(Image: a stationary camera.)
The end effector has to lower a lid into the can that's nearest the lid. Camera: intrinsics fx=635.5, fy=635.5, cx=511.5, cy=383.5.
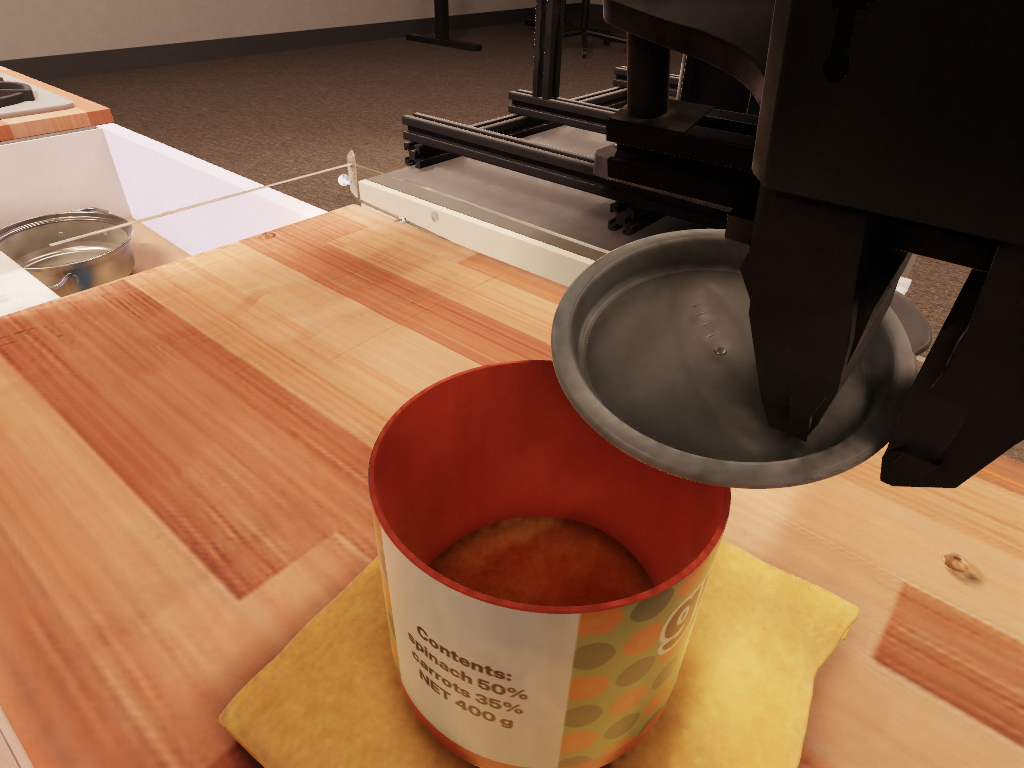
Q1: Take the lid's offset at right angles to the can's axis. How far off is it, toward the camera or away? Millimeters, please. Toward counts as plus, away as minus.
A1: -28.8 mm
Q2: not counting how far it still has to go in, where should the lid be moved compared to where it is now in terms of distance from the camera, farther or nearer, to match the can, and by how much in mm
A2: nearer, 28.8 mm
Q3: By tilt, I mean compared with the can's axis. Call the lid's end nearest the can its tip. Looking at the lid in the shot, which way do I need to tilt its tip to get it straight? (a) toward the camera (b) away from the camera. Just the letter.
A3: a
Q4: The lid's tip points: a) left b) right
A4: b
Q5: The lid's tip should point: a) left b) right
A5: a
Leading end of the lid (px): (718, 357)
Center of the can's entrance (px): (548, 457)
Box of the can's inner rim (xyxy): [375, 362, 722, 604]
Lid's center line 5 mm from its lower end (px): (723, 339)
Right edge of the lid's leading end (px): (872, 377)
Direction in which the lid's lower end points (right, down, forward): [0.08, 0.65, 0.76]
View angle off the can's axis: 48°
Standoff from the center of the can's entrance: 8.9 mm
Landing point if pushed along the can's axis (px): (709, 393)
